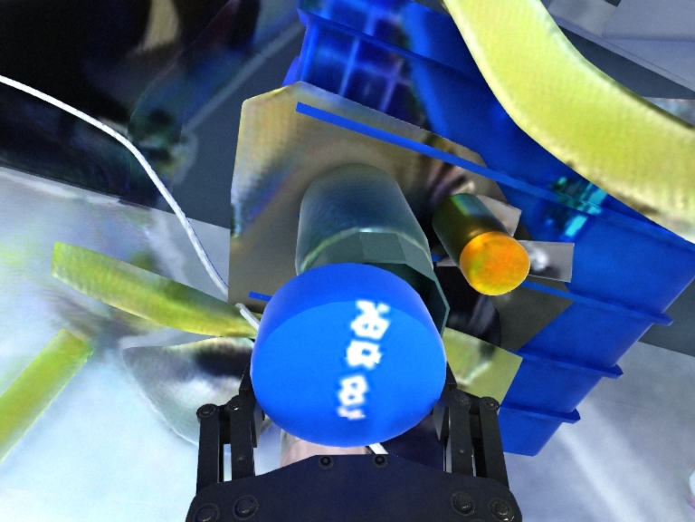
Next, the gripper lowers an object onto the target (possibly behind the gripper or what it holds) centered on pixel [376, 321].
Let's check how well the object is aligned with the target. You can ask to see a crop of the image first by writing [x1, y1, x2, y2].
[140, 110, 520, 490]
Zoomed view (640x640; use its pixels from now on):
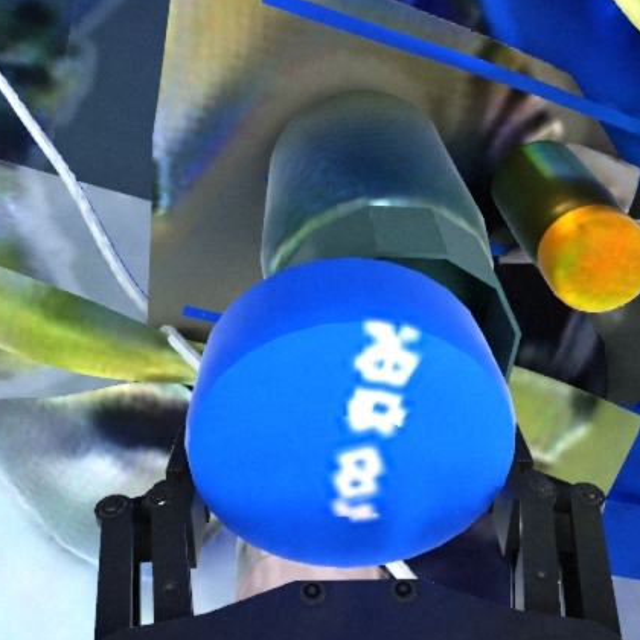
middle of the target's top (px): (397,356)
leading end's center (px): (346,384)
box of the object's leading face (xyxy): [201, 256, 488, 489]
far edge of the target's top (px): (408,444)
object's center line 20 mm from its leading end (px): (349,438)
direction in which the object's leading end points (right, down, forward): [-0.04, -0.44, 0.90]
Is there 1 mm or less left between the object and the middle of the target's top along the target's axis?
no
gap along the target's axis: 10.1 mm
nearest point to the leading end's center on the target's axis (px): (403,382)
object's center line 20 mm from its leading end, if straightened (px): (351,443)
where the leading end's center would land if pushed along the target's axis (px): (343,359)
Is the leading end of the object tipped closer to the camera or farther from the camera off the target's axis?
farther
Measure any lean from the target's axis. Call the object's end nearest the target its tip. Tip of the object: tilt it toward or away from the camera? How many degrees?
Toward, 5°
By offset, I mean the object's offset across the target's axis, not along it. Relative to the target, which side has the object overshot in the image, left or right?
Left
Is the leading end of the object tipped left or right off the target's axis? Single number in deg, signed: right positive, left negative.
1
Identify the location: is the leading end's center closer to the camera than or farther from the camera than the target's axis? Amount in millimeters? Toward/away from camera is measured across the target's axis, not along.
2.0 mm closer
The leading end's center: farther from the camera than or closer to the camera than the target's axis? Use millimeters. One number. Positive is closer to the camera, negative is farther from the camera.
2.0
